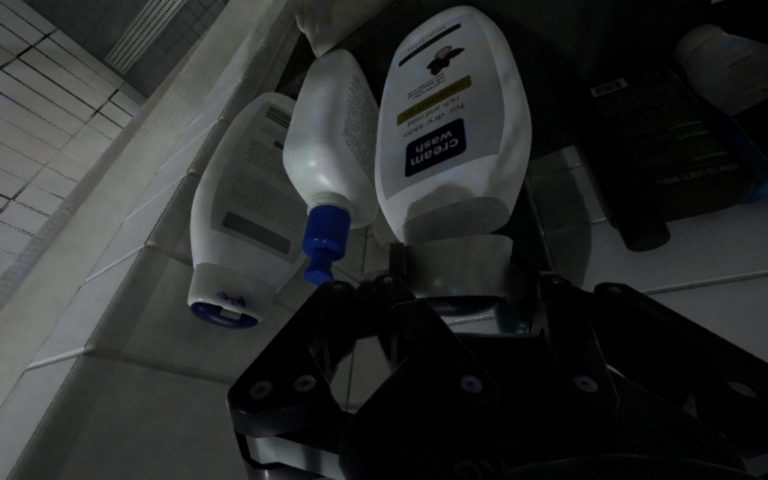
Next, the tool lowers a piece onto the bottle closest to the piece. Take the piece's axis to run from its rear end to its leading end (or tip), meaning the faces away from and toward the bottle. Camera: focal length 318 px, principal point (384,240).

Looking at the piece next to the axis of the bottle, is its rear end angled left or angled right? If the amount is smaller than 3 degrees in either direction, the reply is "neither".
neither
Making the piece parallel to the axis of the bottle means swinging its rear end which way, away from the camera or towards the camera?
towards
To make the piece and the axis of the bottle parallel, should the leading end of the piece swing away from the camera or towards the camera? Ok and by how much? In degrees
away, 20 degrees
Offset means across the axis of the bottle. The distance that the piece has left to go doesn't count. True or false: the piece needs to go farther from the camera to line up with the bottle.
False
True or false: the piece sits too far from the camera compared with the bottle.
True
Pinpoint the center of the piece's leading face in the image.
(450,247)
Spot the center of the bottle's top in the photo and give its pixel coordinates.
(449,226)
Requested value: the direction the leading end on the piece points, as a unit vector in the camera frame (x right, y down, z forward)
[0.01, -0.97, 0.26]
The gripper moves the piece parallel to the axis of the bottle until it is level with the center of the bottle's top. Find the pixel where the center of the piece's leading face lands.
(449,229)
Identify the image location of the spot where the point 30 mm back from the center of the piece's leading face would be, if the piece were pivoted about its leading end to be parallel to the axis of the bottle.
(454,301)
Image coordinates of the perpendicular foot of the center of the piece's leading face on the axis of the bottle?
(450,244)
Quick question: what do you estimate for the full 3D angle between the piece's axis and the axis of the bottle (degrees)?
20 degrees
